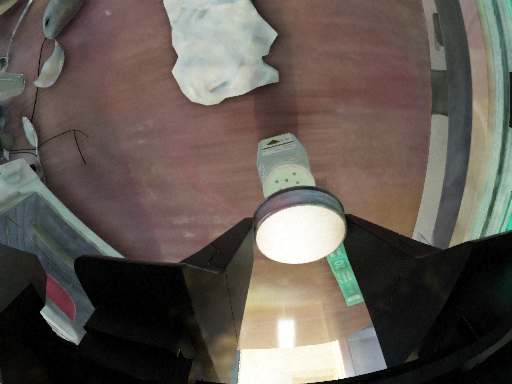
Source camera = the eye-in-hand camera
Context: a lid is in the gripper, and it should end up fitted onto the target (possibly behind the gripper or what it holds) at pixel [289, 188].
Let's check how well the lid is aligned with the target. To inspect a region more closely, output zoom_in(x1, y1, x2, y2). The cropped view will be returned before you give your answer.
zoom_in(210, 110, 400, 300)
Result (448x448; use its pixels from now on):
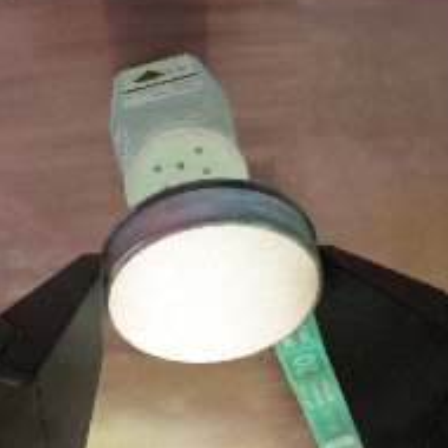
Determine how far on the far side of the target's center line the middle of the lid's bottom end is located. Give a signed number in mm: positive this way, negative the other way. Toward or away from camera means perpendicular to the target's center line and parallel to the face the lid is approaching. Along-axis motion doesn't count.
-8.4
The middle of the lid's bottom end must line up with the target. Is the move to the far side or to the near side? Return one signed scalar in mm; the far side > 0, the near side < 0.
8.4
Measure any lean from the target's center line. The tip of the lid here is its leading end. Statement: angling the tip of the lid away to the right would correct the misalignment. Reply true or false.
false
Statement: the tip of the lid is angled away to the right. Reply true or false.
true
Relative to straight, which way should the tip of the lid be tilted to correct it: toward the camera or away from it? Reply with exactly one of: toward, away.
away
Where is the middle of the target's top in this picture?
(188, 185)
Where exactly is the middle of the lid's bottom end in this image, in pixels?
(209, 263)
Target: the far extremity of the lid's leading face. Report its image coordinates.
(227, 326)
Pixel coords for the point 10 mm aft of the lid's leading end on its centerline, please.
(214, 301)
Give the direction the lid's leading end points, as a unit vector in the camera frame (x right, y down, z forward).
[0.04, -0.63, 0.78]
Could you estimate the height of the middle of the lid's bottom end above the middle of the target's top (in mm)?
59.0 mm
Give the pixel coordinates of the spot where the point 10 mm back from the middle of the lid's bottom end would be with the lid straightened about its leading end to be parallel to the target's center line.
(216, 291)
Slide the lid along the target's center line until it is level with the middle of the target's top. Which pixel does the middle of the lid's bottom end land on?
(182, 161)
